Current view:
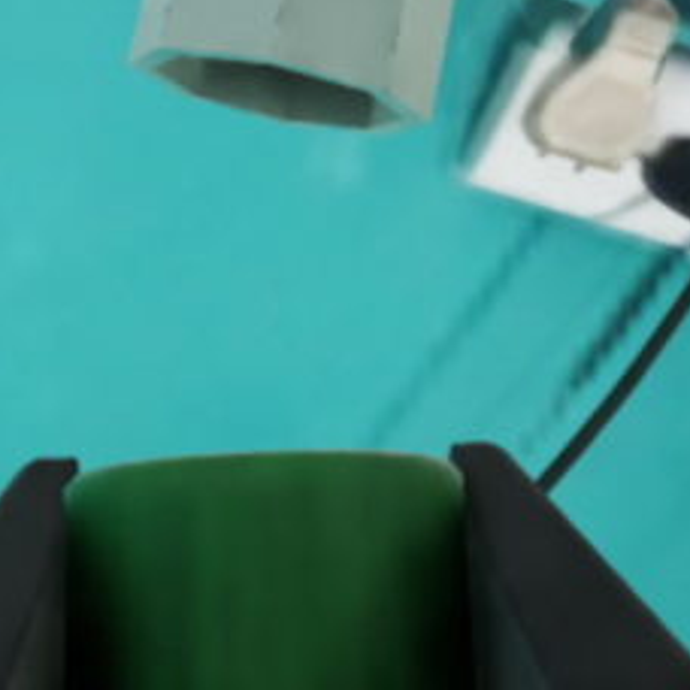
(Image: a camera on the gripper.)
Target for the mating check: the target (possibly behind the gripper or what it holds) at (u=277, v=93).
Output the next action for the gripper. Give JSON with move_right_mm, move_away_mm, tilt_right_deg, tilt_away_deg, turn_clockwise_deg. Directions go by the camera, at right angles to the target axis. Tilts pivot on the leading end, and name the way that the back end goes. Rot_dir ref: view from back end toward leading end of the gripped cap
{"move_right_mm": -3.6, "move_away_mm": -2.9, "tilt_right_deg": -14, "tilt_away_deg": 5, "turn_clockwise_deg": 0}
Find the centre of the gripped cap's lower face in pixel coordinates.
(262, 467)
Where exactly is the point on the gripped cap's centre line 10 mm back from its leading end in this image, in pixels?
(268, 654)
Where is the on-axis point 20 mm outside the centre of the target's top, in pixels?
(202, 439)
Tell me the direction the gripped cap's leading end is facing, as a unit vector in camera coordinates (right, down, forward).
[-0.04, -0.94, 0.34]
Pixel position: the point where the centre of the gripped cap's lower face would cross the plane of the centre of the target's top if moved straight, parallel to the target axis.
(334, 115)
